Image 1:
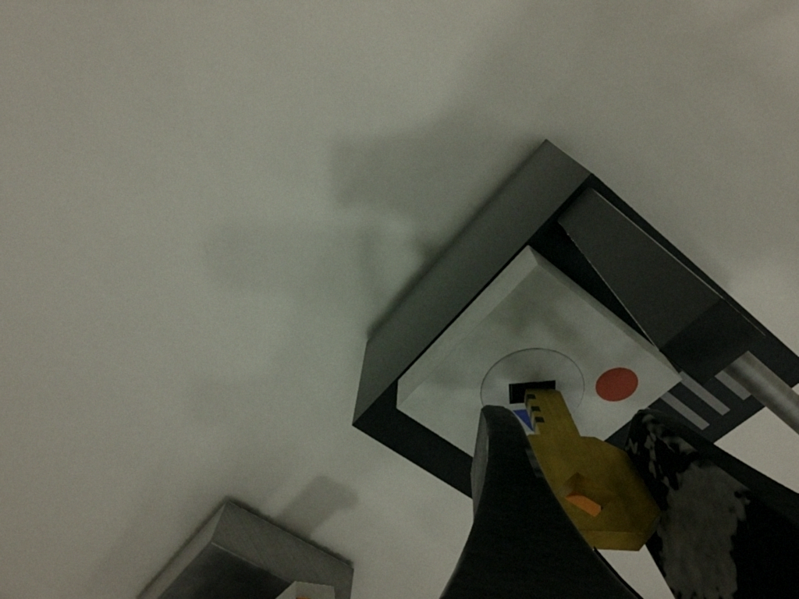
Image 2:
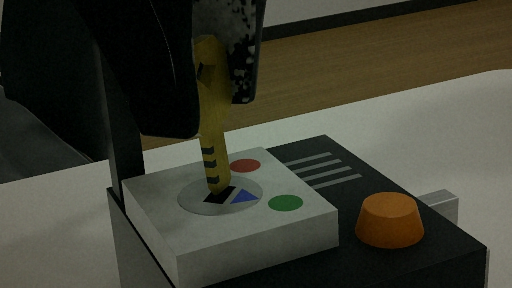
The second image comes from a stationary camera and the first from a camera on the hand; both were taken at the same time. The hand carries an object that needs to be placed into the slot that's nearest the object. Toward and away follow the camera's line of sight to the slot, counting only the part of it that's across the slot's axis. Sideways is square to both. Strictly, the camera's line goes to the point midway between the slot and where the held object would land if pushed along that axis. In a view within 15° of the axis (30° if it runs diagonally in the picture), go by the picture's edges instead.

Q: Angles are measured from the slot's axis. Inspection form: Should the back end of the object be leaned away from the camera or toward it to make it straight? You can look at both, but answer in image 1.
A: The back end should be leaned 5° away from the camera.
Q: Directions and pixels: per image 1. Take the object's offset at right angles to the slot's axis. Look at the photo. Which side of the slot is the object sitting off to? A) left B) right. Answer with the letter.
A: B
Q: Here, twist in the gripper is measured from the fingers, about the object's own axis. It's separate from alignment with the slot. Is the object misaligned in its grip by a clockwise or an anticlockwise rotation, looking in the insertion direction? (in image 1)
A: Anticlockwise
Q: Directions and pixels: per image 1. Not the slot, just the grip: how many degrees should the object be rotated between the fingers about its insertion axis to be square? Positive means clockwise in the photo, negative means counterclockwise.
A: 3°
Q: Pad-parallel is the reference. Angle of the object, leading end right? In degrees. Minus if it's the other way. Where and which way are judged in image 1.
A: 4
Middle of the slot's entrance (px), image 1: (532, 392)
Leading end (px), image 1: (540, 391)
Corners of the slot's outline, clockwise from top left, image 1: (510, 385), (553, 382), (553, 398), (511, 402)
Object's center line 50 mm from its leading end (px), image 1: (592, 524)
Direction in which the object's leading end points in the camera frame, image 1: [0.05, -0.36, 0.93]
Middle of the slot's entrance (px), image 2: (219, 194)
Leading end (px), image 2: (221, 190)
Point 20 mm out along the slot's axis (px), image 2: (215, 141)
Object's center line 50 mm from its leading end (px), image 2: (196, 53)
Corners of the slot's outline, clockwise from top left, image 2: (218, 185), (234, 187), (221, 203), (205, 201)
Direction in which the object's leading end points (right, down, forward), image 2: [0.15, 0.91, 0.38]
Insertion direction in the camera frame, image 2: [0.06, 0.91, 0.41]
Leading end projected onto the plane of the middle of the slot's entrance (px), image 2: (221, 191)
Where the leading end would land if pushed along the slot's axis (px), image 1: (539, 390)
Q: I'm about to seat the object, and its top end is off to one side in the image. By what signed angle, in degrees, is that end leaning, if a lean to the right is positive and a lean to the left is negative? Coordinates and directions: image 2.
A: -5°
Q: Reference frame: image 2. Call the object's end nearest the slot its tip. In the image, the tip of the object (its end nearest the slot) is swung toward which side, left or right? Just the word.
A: right
